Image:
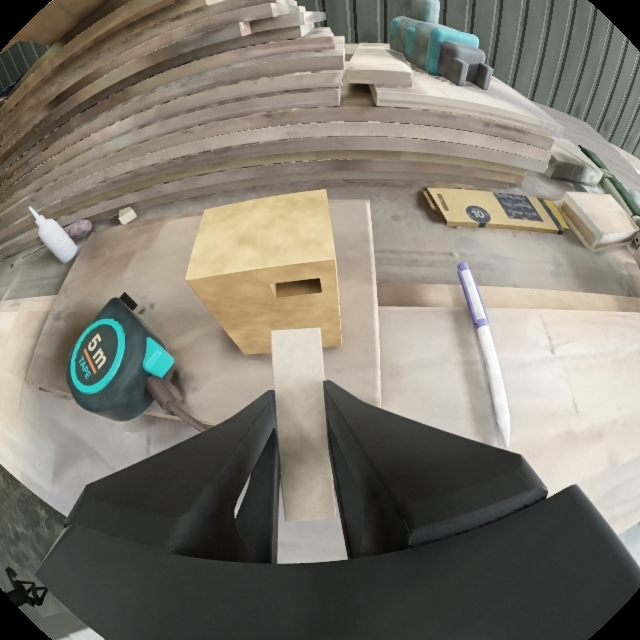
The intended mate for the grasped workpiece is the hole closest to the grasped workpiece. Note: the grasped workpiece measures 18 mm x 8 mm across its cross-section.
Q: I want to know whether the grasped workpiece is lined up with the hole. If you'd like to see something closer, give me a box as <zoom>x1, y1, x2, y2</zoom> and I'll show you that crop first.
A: <zoom>190, 250, 470, 530</zoom>
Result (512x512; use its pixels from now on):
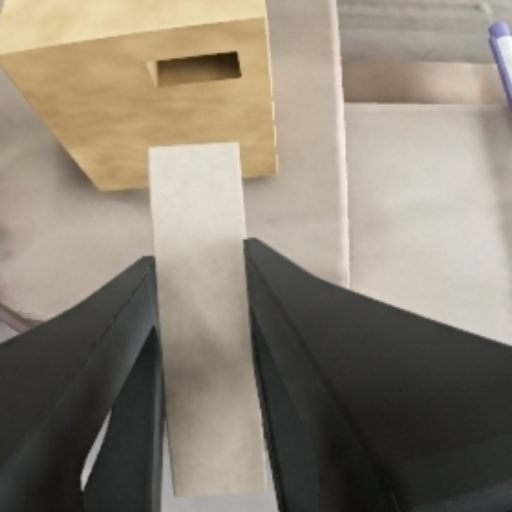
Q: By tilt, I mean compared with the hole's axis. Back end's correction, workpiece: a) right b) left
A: b
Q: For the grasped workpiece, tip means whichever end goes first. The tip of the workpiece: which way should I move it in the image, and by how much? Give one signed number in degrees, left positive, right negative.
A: -2°
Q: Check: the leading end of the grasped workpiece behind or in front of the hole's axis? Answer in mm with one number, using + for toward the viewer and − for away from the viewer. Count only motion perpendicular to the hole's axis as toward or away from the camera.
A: -0.2
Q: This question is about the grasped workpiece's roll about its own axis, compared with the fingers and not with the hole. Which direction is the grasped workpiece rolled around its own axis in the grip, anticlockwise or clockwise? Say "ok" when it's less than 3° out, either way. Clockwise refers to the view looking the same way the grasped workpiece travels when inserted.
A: ok
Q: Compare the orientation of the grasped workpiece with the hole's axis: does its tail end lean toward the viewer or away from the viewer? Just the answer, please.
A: Away
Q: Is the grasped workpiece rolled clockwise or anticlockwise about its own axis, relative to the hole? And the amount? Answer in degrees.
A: Clockwise, 7°
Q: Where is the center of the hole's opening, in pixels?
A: [194, 70]
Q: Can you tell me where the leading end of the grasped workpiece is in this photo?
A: [193, 148]
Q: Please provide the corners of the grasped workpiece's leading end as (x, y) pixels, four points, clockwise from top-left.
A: [147, 146], [238, 140], [236, 150], [151, 156]
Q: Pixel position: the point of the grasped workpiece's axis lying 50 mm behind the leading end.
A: [211, 396]
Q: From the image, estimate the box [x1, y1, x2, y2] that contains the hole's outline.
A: [145, 51, 241, 87]
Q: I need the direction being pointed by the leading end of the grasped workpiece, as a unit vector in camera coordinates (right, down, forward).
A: [-0.08, -0.96, 0.28]
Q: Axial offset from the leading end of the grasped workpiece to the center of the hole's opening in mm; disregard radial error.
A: 19.7 mm
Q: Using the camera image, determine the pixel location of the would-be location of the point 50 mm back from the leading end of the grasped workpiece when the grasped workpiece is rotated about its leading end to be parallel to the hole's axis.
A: [205, 404]
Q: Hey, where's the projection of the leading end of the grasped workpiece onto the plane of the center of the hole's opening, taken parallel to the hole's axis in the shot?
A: [191, 70]
